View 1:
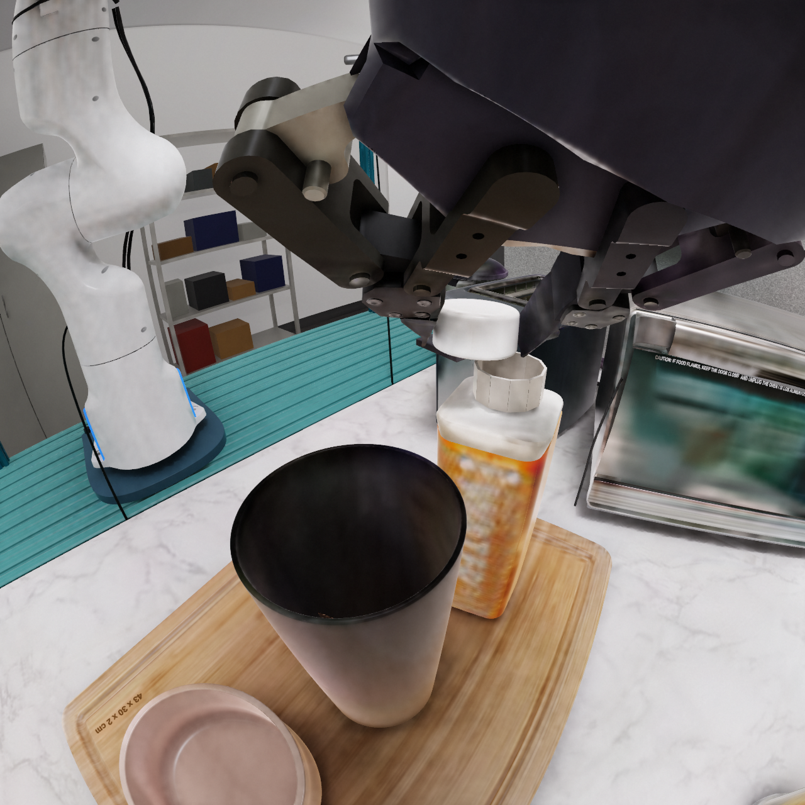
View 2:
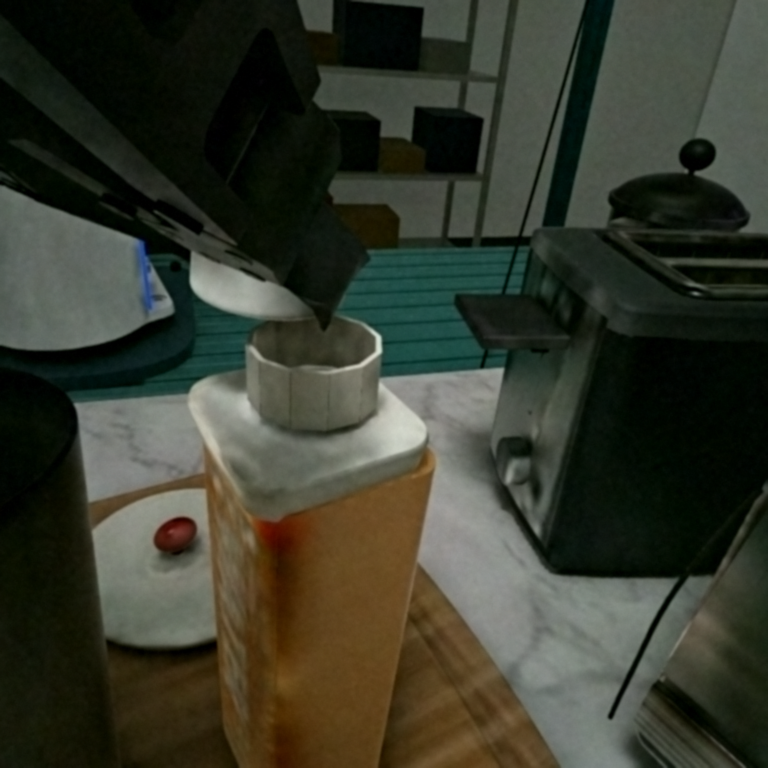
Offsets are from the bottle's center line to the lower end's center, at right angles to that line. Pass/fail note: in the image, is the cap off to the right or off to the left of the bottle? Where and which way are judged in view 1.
Off to the left
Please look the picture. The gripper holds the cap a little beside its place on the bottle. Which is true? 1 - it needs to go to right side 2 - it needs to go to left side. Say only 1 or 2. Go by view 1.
1
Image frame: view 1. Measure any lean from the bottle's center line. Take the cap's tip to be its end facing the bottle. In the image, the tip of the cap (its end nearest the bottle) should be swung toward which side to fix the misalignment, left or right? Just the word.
right
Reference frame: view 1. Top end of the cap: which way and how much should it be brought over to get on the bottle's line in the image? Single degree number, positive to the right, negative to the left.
-2.5°
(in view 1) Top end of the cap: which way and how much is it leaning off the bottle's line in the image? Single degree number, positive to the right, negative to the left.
2.5°
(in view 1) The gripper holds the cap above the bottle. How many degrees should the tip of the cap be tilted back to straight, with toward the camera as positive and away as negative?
-4.7°
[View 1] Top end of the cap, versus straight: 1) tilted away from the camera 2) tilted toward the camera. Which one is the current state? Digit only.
1
